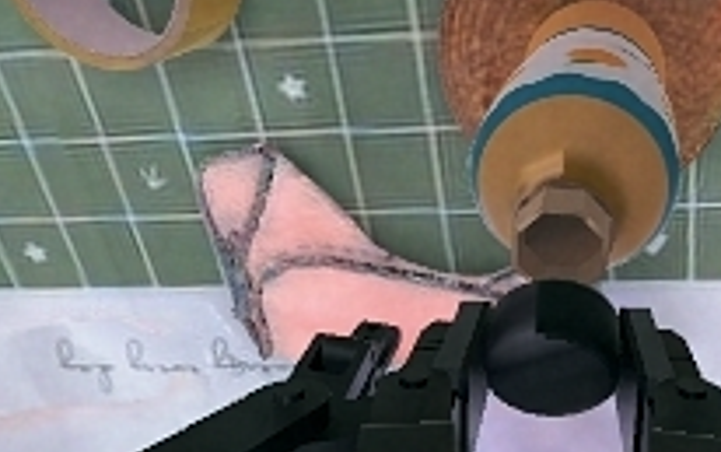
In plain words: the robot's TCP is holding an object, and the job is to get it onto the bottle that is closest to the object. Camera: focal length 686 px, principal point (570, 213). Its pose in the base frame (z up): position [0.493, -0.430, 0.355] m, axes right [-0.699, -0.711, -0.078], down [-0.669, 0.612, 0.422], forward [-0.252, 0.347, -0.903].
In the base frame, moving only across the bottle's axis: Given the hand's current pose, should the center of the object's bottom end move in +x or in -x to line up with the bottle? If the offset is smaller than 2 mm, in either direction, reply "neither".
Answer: +x
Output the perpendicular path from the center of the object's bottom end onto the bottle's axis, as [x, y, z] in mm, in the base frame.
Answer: [8.8, -9.2, 0.0]
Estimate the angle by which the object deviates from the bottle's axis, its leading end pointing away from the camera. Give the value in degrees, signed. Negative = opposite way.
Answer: -15
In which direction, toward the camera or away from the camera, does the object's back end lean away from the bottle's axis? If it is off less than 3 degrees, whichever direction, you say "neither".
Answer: Away
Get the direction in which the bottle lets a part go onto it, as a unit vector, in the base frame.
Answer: [0.00, 0.00, -1.00]
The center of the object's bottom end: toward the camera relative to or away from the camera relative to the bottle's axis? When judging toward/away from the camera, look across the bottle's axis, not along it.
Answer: Away
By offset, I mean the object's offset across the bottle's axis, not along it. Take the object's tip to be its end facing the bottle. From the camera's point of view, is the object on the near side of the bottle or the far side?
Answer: The far side.
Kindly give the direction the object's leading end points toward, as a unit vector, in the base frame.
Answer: [0.24, -0.14, -0.96]
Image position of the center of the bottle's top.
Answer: (559, 253)
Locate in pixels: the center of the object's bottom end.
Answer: (554, 318)
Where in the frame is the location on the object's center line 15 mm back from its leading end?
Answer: (552, 371)
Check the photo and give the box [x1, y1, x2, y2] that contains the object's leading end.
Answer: [490, 274, 617, 357]
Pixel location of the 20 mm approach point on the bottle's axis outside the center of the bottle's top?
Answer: (550, 298)
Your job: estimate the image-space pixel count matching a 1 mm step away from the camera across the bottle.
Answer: 3.7
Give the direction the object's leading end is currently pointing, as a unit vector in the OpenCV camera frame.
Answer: [0.00, -0.65, 0.76]
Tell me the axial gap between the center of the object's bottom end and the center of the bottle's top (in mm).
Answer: 8.4 mm
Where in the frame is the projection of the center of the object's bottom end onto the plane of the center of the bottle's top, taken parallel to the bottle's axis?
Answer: (557, 299)
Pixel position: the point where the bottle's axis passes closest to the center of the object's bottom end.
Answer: (555, 270)
